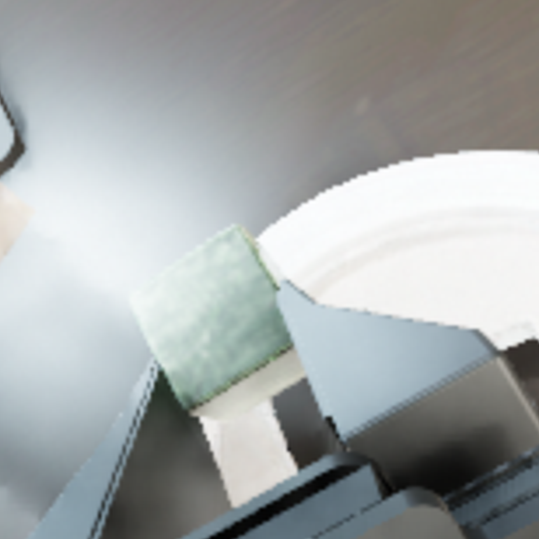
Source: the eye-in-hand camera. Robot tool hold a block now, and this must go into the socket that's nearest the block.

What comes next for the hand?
Turn the block 6 deg clockwise, as seen from its tail end. Move the block 10.3 mm right and 6.6 mm down in the image. Then push it straight in.
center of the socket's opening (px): (332, 389)
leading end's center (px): (250, 338)
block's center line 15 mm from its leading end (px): (232, 327)
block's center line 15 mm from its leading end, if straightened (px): (230, 325)
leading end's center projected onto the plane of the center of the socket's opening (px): (294, 367)
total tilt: 3 deg
